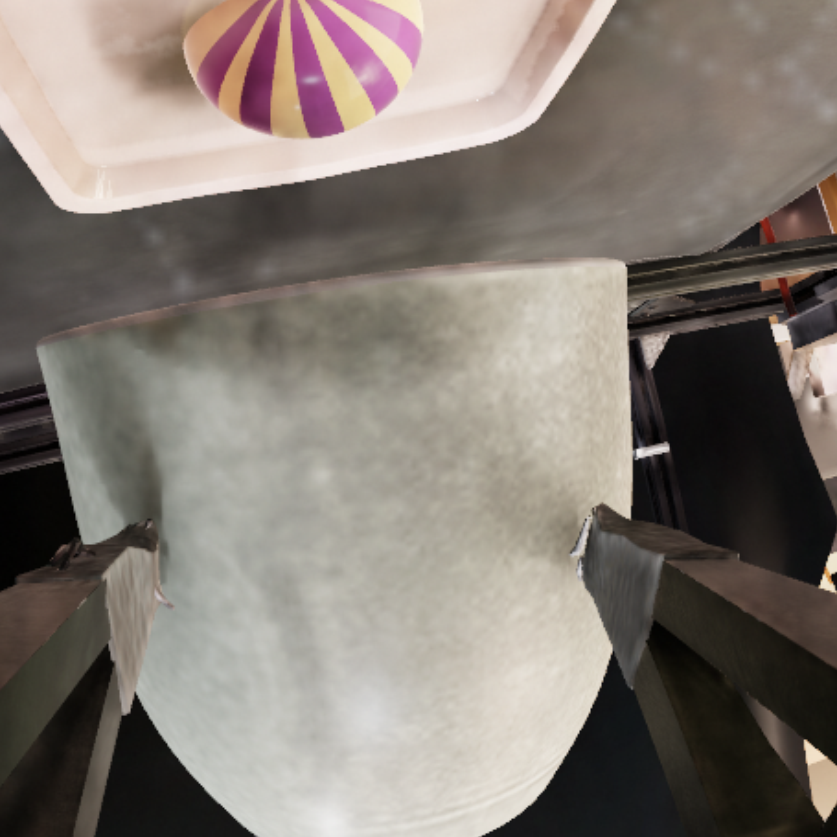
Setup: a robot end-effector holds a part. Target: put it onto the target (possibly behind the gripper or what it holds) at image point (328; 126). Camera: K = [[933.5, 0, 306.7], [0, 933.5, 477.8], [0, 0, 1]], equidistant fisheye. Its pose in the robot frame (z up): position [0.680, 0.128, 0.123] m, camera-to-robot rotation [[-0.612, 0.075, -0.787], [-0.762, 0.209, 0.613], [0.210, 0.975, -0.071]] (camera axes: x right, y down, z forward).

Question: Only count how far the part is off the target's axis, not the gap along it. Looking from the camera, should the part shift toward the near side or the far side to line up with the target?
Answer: Far side
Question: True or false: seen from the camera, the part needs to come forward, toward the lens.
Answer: False
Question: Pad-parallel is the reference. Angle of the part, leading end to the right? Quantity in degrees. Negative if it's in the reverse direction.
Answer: -7.0
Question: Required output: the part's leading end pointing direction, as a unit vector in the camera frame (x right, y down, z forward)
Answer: [-0.13, -0.98, -0.14]
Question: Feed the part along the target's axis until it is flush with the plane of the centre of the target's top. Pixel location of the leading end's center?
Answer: (293, 128)
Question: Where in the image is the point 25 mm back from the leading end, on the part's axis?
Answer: (348, 410)
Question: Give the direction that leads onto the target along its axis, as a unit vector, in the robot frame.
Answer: [0.00, 0.00, -1.00]
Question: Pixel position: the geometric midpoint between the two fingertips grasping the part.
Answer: (373, 538)
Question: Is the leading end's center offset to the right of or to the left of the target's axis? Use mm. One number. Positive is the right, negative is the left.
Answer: -8
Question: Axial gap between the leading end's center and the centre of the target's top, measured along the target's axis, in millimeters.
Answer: 40 mm
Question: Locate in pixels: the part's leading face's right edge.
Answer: (616, 262)
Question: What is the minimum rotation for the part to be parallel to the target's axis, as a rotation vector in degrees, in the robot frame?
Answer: [11, 7, 0]
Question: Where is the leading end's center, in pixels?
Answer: (332, 294)
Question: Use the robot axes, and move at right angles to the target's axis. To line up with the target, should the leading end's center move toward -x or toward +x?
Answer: -x
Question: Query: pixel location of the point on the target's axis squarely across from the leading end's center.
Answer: (369, 290)
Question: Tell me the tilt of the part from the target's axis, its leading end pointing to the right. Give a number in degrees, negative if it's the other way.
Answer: 5.6
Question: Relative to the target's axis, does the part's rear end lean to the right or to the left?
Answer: Left
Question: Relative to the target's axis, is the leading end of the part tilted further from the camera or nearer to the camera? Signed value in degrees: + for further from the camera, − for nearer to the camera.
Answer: -11.8
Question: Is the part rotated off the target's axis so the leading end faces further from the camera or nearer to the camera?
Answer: Nearer
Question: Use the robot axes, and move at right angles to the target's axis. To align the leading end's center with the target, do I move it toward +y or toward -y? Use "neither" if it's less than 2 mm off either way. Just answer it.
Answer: -y
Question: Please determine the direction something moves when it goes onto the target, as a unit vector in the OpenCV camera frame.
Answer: [-0.21, -0.98, 0.07]
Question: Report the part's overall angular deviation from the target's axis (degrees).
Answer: 13.0
